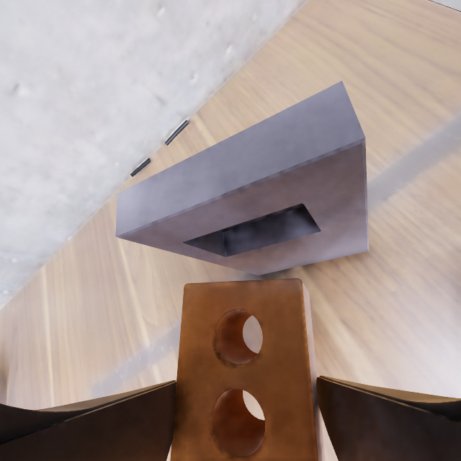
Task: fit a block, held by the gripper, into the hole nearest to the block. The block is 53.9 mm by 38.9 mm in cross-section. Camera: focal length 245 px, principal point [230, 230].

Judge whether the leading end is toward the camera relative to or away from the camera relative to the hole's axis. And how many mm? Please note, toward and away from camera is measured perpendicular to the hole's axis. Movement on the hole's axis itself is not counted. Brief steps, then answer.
Leading end at [250, 286], hole at [254, 236]
Gap along the axis ≈ 20.2 mm
Pushed straight in, it lands at [244, 248]
Its miss has a component of 9.9 px away from the camera
Scale that way ≈ 0.6 px/mm
Offset = 9.9 / 0.6 = 16.5 mm
Final answer: Away, 16.5 mm
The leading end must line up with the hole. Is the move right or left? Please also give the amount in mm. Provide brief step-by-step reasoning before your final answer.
Leading end at [250, 286], hole at [254, 236]
Gap along the axis ≈ 20.2 mm
Pushed straight in, it lands at [244, 248]
Its miss has a component of 12.4 px left
Scale that way ≈ 2.0 px/mm
Offset = 12.4 / 2.0 = 6.2 mm
Final answer: Right, 6.2 mm
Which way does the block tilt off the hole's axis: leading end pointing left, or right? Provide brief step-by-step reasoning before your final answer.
Leading end at [250, 286]
50 mm back along its center line: [251, 404]
If it were straight, that would be at [268, 403]
The difference has a component of 16.2 px left
At about 2.32 px/mm, that's 16.2 / 2.32 = 7.0 mm
Its tail end leans asin(7.0 / 50) = 8° that way, so its leading end points right
Final answer: Right
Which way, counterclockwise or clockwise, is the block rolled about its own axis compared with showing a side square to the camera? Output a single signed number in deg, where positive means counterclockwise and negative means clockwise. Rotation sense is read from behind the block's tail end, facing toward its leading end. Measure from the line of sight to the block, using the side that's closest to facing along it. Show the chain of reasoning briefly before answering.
Across its leading end, its midline runs from [202, 288] to [305, 284]
Square to the camera, that would run from [197, 286] to [304, 286]
So it's rolled about 16° counterclockwise
Final answer: +16
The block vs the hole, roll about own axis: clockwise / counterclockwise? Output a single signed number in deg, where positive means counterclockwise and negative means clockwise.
-8
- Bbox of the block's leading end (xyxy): [183, 277, 308, 292]
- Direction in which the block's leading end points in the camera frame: [0.01, -0.94, 0.35]
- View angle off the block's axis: 82°
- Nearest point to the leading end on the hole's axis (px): [262, 279]
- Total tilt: 8°
